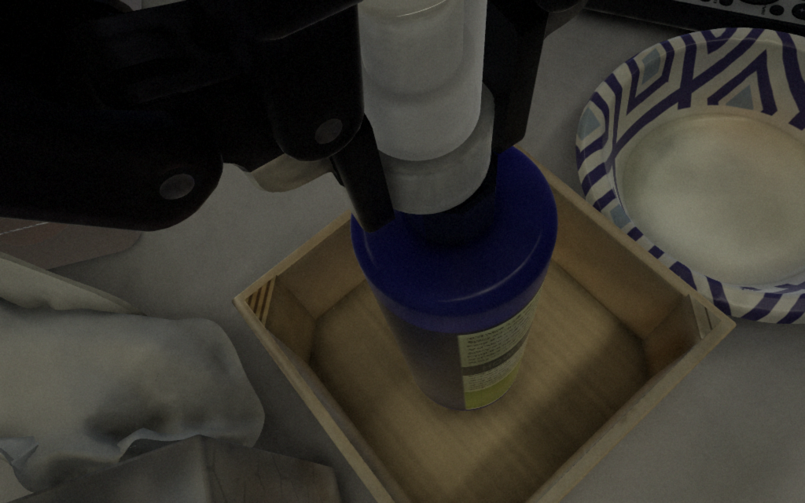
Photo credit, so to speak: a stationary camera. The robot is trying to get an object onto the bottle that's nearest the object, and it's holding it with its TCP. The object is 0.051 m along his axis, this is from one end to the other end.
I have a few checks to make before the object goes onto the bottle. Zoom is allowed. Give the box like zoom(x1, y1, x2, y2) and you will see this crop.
zoom(270, 0, 580, 310)
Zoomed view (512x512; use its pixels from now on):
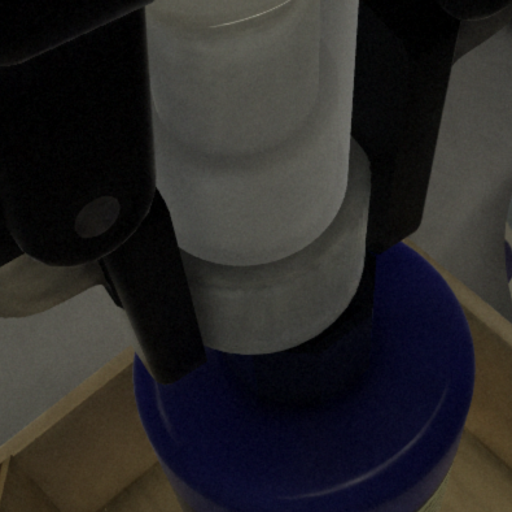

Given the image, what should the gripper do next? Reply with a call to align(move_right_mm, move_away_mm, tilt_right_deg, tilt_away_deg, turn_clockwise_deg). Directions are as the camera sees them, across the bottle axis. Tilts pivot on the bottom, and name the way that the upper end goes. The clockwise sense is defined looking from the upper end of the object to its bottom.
align(4.5, -2.6, -1, 5, 0)
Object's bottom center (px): x=253, y=254
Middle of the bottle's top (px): x=292, y=282
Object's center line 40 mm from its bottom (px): x=228, y=21
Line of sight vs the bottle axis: 33 degrees
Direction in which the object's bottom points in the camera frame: [0.09, 0.33, 0.94]
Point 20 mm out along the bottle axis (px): x=284, y=181
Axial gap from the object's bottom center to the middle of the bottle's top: 3.5 mm
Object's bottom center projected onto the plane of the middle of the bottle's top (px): x=256, y=269
